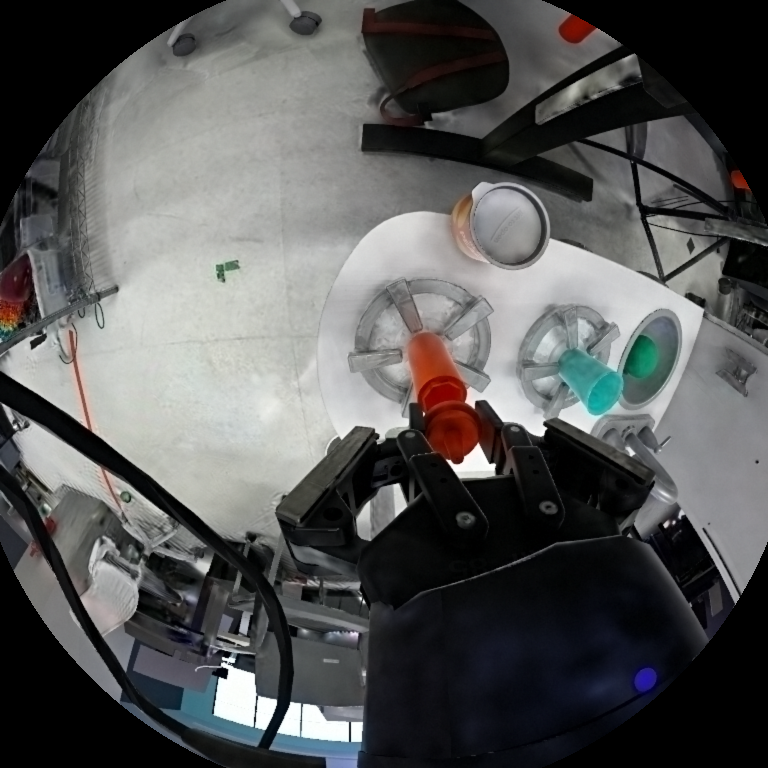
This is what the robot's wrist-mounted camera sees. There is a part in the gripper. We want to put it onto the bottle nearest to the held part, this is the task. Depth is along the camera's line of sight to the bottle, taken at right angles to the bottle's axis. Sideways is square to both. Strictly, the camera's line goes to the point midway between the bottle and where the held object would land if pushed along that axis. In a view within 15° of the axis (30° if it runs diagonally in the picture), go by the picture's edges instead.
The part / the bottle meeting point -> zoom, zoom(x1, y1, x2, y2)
zoom(370, 320, 530, 480)
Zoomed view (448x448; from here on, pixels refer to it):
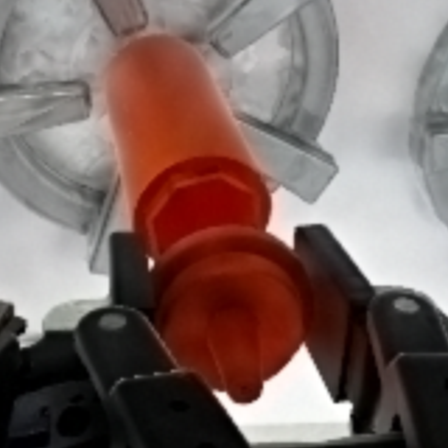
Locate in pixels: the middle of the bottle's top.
(206, 225)
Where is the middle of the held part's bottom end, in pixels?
(225, 304)
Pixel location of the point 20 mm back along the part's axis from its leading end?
(241, 354)
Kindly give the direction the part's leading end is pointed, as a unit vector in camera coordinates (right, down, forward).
[0.06, -0.32, 0.95]
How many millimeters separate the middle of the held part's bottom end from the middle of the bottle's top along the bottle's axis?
33.4 mm
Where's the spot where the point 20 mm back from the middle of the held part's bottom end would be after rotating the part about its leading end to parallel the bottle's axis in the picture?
(248, 371)
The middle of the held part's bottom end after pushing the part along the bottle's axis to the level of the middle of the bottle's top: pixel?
(194, 215)
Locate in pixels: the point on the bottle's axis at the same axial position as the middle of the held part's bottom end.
(238, 314)
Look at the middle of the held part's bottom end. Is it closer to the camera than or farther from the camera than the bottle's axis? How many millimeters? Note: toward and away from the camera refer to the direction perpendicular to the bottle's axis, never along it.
4.0 mm closer
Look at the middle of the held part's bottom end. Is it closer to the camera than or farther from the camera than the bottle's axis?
Closer
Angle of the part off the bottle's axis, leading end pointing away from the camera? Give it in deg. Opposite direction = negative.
12.4
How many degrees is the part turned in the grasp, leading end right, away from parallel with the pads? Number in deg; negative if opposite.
0.9
